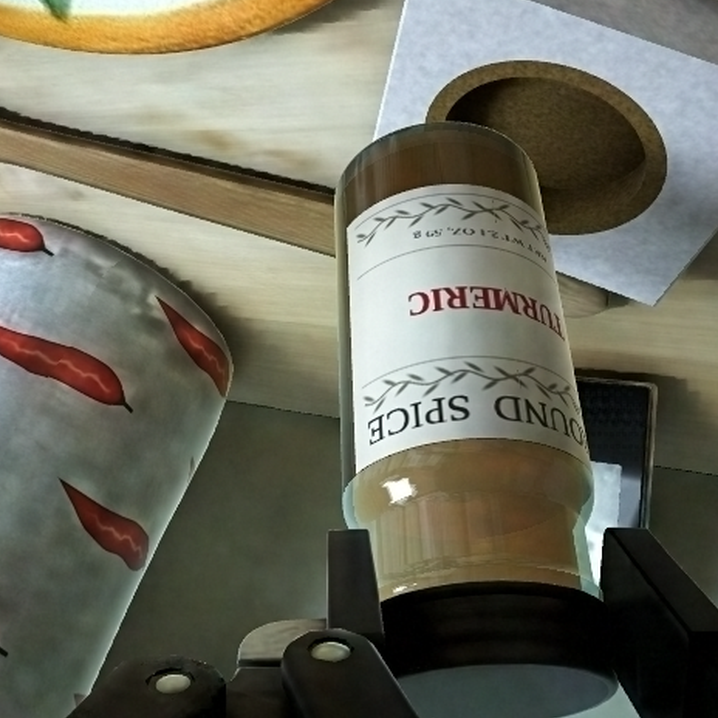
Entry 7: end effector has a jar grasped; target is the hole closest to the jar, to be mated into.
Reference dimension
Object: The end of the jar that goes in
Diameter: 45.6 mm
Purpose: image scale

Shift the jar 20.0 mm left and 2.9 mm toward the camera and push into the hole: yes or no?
No. That move goes the wrong way. Tilt the jar's rear end 20.8 degrees left and 6.6 degrees away from the camera, pivoting on its leading end. Move the jar 20.0 mm right and 2.9 mm toward the camera. Then slide it straight in.
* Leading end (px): (434, 190)
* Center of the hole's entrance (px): (540, 155)
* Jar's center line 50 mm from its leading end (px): (453, 376)
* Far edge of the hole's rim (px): (514, 215)
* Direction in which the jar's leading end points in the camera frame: [-0.01, -0.83, 0.55]
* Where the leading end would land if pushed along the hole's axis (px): (456, 135)
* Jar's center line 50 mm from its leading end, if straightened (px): (360, 372)
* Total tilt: 21.8 degrees
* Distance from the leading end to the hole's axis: 20.2 mm
